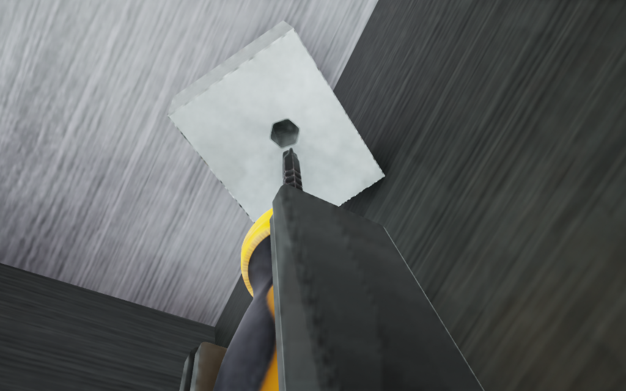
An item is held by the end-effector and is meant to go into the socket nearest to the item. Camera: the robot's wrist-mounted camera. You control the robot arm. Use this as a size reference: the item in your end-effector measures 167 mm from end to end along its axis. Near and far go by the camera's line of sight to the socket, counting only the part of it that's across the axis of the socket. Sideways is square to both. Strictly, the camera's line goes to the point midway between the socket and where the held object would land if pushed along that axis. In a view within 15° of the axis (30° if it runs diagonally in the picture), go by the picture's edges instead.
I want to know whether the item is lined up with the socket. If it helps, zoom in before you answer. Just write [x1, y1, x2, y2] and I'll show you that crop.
[250, 100, 350, 200]
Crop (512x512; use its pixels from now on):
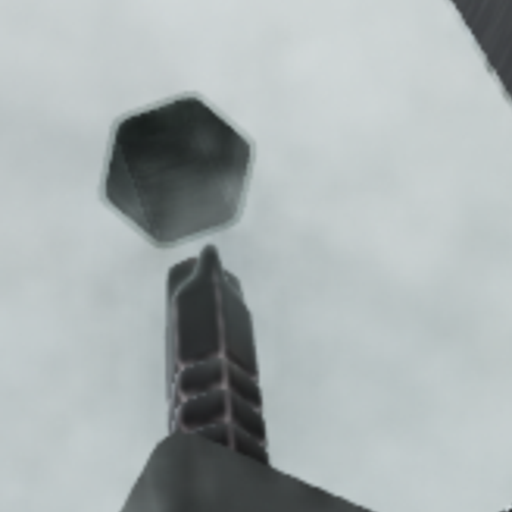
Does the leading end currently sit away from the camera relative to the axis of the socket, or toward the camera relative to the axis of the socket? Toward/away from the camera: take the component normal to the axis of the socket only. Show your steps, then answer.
Leading end at [202, 258], socket at [177, 171]
Gap along the axis ≈ 13.3 mm
Pushed straight in, it lands at [180, 202]
Its miss has a component of 30.3 px away from the camera
Scale that way ≈ 12.6 px/mm
Offset = 30.3 / 12.6 = 2.4 mm
Answer: away
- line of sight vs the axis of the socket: 18°
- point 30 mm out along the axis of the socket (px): [232, 303]
